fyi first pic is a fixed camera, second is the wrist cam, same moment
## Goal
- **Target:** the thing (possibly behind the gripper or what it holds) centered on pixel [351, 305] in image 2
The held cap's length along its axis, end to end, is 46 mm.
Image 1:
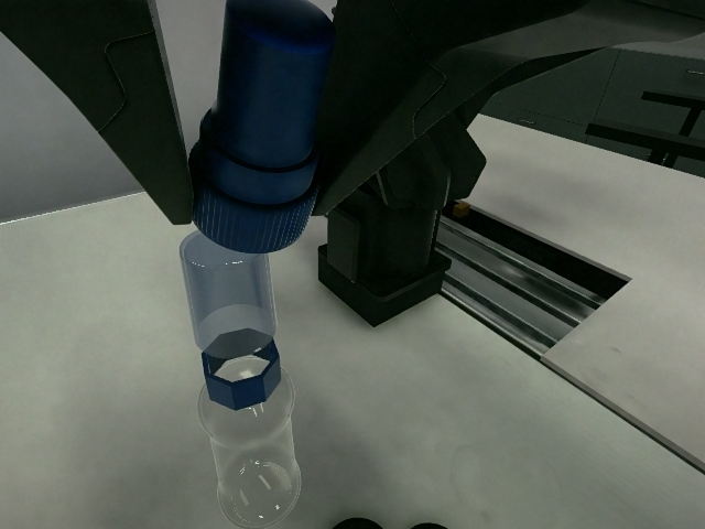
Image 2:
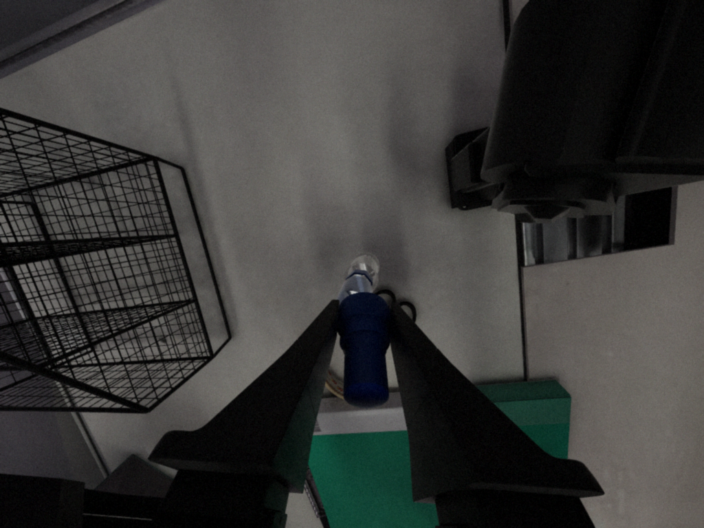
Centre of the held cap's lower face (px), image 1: [250, 208]
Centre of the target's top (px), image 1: [223, 242]
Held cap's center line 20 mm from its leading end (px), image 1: [262, 140]
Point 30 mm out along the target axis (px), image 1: [203, 114]
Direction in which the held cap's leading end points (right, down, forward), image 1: [-0.31, 0.58, 0.76]
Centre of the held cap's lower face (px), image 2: [363, 310]
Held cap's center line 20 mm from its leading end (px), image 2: [364, 341]
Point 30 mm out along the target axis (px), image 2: [343, 331]
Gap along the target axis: 7 mm
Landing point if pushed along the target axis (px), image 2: [364, 305]
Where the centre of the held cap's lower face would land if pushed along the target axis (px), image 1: [253, 234]

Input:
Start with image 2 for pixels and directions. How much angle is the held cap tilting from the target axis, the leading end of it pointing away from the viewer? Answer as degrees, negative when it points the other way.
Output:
-21

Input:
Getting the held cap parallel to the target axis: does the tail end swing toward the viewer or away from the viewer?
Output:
Toward

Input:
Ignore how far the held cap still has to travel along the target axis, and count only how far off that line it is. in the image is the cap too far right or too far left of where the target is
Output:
too far right

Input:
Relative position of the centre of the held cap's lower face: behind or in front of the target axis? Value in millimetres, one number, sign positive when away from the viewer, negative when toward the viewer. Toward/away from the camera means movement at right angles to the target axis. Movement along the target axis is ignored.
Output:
-3

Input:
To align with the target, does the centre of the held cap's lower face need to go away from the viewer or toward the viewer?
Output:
Away

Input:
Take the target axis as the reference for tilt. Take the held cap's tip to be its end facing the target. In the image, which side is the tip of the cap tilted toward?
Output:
Left

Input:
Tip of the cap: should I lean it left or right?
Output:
Right.
